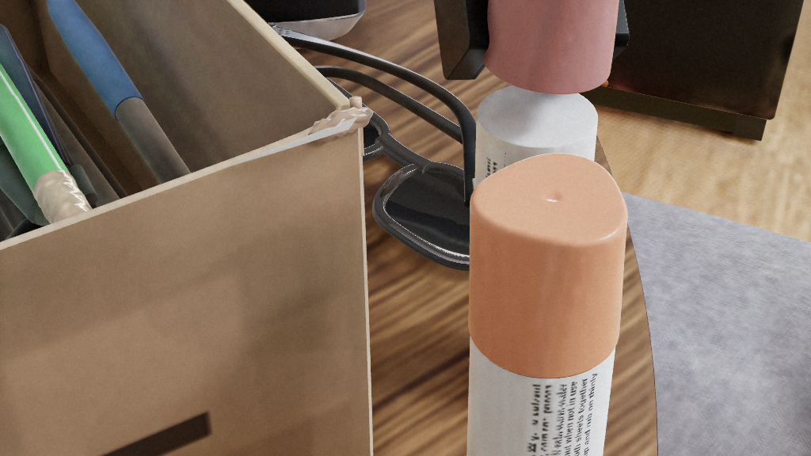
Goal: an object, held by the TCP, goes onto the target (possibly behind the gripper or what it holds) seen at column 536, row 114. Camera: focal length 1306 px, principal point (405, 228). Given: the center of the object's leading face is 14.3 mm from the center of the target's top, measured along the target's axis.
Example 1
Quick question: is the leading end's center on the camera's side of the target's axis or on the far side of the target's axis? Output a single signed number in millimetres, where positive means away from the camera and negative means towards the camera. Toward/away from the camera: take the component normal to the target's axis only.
-2

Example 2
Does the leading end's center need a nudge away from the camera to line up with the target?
yes

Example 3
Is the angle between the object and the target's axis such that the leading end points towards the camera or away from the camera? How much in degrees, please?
towards, 3°

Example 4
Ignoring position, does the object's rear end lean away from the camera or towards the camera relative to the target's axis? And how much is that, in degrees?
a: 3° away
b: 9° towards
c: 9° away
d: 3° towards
a

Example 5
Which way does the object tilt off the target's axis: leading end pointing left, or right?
left

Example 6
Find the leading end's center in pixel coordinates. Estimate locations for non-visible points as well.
(545, 63)

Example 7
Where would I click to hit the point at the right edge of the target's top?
(598, 117)

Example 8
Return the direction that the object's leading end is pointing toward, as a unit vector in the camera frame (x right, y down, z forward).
[-0.08, 0.82, 0.57]

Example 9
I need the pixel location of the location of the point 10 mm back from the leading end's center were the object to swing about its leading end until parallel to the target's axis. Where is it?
(548, 21)

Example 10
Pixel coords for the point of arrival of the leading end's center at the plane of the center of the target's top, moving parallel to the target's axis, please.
(542, 119)
